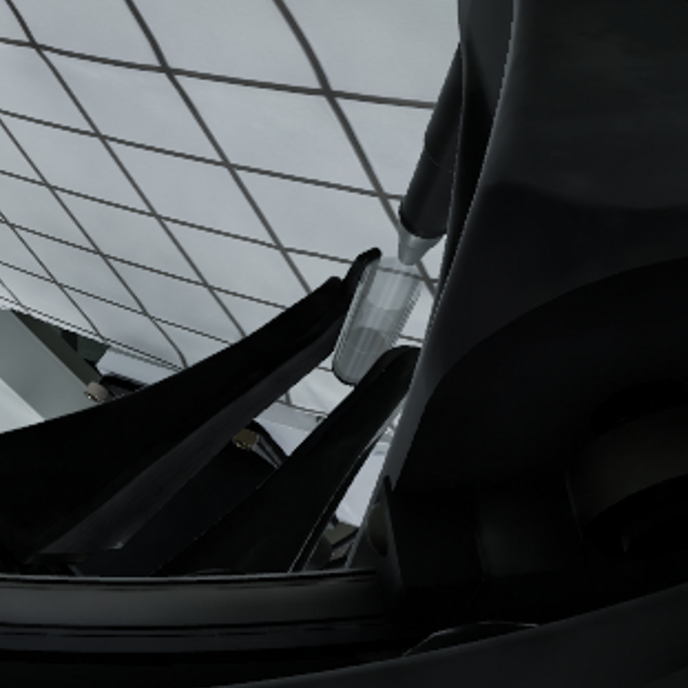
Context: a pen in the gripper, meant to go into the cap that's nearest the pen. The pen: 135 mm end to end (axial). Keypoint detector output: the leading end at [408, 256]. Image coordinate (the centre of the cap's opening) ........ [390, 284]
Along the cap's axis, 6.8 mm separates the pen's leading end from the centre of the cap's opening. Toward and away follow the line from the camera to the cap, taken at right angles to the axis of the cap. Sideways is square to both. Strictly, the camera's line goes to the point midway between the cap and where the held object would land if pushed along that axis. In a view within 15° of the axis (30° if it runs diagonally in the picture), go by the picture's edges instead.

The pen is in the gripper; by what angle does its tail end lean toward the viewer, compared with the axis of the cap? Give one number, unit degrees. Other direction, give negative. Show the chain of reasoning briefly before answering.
If it were straight, the pen would be seen about 25° from end-on
It's seen about 26° from end-on
Its tail end leans 26 - 25 = 1° away from the viewer, so its leading end points toward the viewer
So: -1

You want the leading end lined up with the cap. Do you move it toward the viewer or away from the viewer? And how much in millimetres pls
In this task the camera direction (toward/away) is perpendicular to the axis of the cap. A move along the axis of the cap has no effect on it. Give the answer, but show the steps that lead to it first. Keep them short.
Leading end at [408, 256], cap at [390, 284]
Gap along the axis ≈ 6.8 mm
Pushed straight in, it lands at [401, 272]
Its miss has a component of 14.5 px away from the viewer
Scale that way ≈ 5.69 px/mm
Offset = 14.5 / 5.69 = 2.5 mm
So: toward, 2.5 mm

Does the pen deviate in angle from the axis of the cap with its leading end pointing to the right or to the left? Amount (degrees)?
left, 1 degree
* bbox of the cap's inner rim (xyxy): [362, 258, 419, 309]
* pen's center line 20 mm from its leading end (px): [433, 199]
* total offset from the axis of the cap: 2.7 mm
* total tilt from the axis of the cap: 2 degrees
